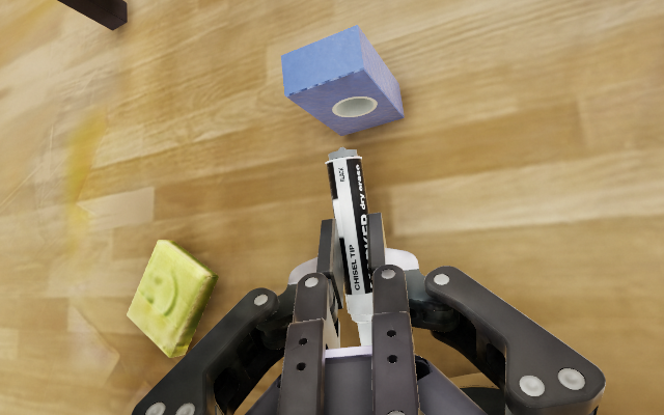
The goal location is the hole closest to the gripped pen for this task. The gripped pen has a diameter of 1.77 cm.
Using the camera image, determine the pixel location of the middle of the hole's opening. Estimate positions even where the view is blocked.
(354, 107)
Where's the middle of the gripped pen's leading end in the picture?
(341, 147)
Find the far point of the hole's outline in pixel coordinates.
(355, 115)
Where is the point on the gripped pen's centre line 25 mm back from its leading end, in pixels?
(349, 198)
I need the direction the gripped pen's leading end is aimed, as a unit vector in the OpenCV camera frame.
[-0.14, -0.99, 0.03]
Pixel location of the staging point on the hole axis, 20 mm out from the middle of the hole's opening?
(359, 145)
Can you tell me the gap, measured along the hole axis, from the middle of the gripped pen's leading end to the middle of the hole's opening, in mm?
21.2
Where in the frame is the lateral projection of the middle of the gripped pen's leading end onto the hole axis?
(360, 147)
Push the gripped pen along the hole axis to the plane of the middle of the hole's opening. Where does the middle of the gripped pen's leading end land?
(336, 106)
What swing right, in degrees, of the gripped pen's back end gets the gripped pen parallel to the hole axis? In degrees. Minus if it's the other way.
-1
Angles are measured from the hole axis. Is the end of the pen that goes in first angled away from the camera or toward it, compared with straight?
toward
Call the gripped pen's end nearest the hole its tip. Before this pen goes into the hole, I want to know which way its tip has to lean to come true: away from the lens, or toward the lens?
Away from the lens
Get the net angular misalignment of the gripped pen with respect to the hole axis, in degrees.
11
